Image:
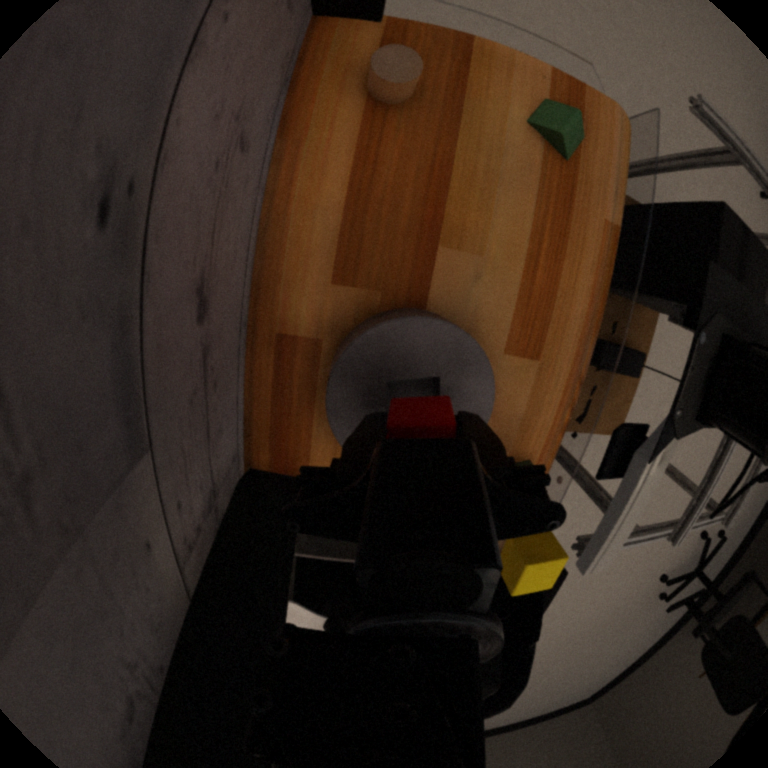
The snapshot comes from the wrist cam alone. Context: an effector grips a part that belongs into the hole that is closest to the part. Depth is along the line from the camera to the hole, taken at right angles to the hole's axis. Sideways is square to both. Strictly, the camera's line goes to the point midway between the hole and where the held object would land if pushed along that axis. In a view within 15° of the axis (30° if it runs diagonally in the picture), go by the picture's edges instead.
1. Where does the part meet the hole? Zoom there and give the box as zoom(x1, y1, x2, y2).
zoom(370, 360, 480, 470)
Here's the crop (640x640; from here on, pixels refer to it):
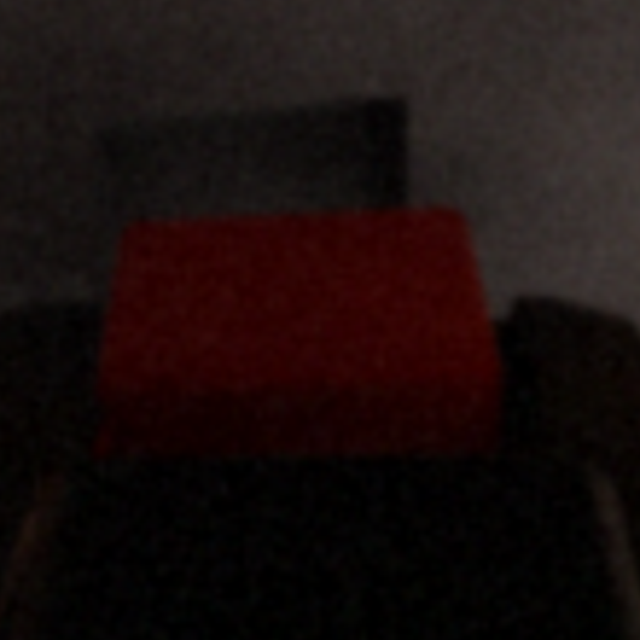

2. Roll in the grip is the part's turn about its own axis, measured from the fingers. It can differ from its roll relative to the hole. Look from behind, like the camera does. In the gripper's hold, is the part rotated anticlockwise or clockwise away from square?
It's rotated anticlockwise by 3 degrees.

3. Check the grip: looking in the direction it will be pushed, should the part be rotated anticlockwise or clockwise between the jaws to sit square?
It should be rotated clockwise between the jaws.

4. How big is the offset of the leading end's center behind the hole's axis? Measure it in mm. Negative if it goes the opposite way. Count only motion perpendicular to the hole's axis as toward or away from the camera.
0

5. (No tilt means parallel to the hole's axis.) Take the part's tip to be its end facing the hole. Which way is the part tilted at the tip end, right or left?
Right

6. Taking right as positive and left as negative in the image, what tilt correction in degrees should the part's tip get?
-11°
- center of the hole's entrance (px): (255, 253)
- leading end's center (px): (299, 356)
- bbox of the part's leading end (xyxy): [119, 198, 466, 500]
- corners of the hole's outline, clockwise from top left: (89, 124), (407, 95), (406, 372), (108, 404)
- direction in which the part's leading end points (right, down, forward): [0.09, -0.40, 0.91]
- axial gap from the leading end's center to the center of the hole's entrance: 22 mm
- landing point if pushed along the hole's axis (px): (257, 257)
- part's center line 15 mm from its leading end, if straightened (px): (334, 438)
